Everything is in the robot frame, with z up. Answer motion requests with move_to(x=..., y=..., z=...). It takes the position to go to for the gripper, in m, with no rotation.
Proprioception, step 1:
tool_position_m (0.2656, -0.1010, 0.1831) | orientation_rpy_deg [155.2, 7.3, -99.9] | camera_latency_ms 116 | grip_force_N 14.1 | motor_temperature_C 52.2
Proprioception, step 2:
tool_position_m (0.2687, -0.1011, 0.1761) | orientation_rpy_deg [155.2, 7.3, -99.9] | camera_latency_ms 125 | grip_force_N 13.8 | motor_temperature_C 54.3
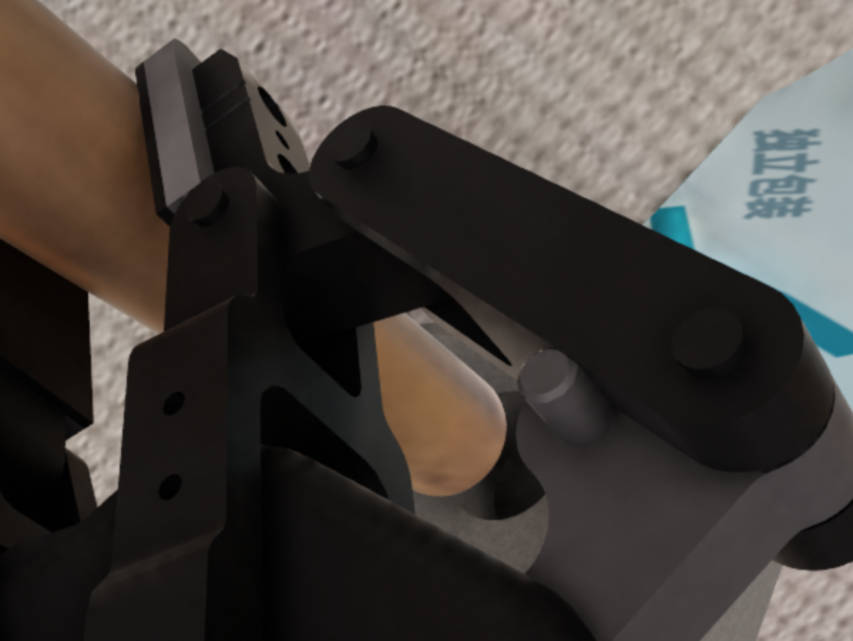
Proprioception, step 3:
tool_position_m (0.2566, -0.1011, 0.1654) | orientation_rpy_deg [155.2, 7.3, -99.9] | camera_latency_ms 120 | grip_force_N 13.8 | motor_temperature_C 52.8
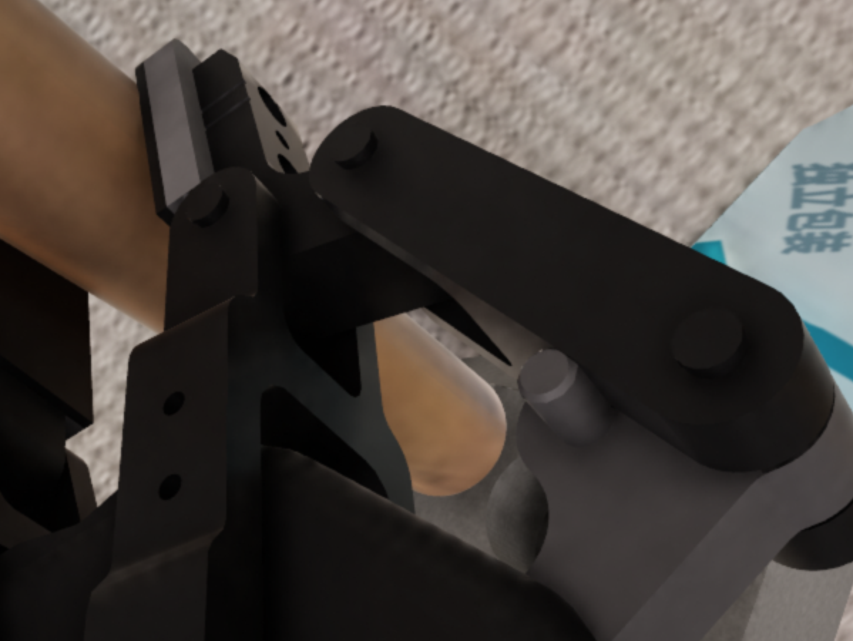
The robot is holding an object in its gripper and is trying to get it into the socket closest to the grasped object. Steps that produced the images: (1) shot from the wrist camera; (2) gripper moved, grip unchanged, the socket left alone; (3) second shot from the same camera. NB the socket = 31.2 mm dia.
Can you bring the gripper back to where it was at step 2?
move_to(x=0.2687, y=-0.1011, z=0.1761)
